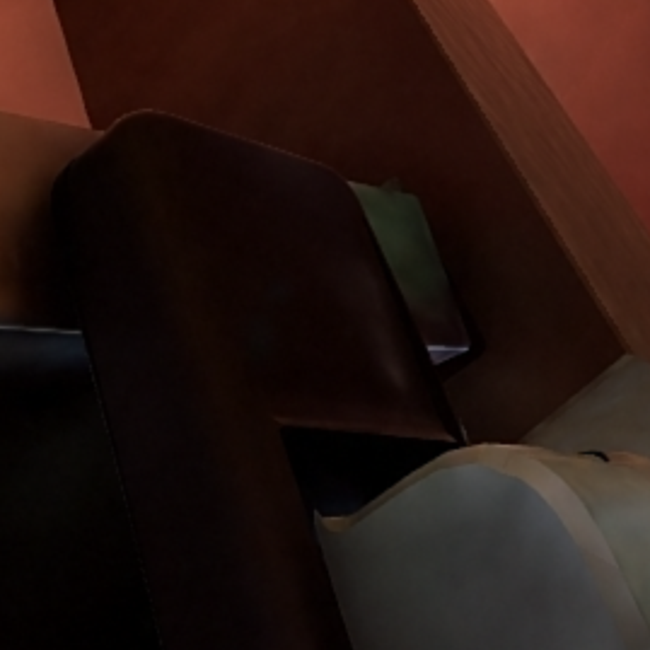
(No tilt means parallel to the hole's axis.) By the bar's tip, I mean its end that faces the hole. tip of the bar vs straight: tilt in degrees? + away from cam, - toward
+3°

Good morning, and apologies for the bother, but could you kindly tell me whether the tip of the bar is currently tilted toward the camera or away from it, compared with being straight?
Away

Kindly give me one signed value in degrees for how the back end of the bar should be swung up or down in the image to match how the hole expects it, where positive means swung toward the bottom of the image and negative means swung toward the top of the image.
-10°

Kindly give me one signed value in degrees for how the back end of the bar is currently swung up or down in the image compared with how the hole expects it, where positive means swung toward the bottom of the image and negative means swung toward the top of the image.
+10°

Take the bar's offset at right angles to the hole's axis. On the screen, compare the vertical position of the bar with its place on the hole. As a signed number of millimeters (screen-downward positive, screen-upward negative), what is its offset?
-2 mm

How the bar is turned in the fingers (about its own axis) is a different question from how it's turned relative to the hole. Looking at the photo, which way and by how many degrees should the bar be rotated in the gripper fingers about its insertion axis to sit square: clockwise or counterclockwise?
counterclockwise, 10°

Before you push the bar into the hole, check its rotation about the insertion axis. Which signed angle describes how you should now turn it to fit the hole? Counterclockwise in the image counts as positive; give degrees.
+12°

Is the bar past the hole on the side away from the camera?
No

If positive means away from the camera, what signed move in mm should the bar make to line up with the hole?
+5 mm
